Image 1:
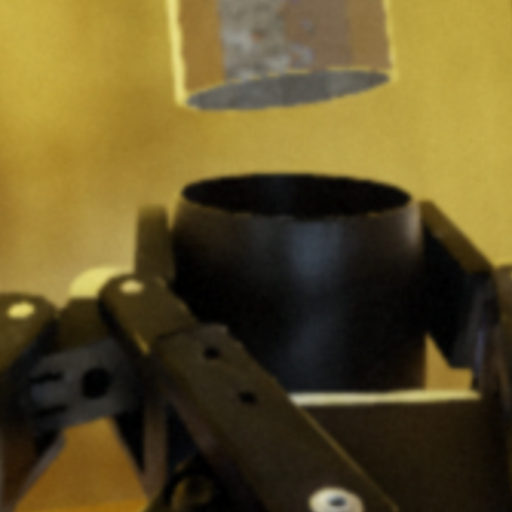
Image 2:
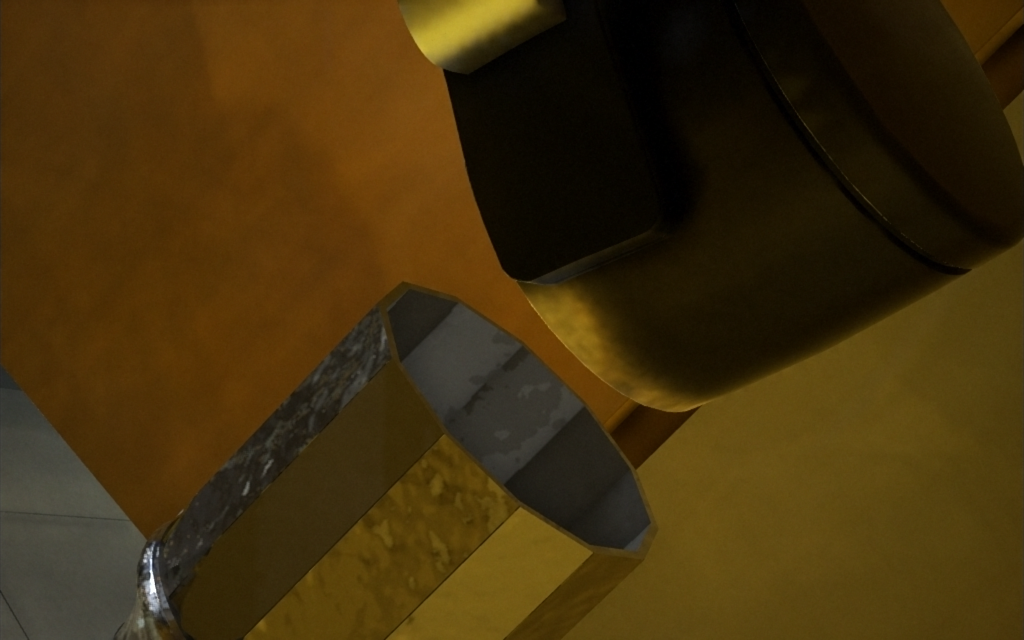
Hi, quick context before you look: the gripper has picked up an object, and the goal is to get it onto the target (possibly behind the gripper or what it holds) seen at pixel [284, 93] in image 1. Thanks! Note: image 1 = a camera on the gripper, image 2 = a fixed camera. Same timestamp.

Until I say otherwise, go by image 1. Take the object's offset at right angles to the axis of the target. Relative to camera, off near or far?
Near
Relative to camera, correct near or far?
Far
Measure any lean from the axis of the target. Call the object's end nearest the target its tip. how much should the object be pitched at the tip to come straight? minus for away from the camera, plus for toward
-13°
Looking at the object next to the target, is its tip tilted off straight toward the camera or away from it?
Its tip is tilted off toward the camera.
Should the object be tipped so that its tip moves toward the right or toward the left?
Its tip should move toward the left.
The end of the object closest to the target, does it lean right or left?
It leans right.
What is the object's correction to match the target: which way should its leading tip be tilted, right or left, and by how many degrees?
Left, 7 degrees
